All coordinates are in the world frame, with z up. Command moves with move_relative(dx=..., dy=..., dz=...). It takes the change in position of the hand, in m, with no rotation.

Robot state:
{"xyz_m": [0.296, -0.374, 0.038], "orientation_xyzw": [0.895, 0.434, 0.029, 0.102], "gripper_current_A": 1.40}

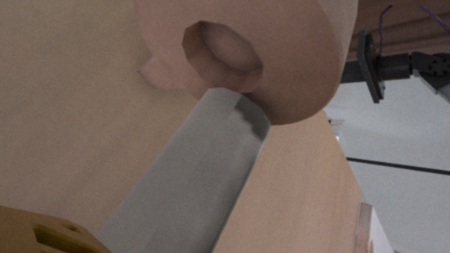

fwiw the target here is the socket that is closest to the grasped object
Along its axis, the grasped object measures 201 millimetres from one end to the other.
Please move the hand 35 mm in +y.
move_relative(dx=0.000, dy=0.035, dz=0.000)
